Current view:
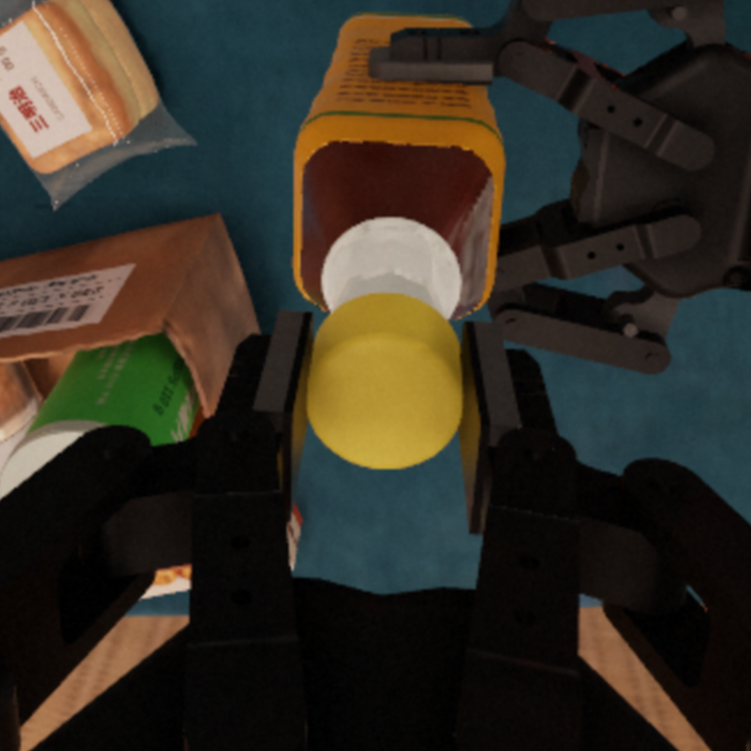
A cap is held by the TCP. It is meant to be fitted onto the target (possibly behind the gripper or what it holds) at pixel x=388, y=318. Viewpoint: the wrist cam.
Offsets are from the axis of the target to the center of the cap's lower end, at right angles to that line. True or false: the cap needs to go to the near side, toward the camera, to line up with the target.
True
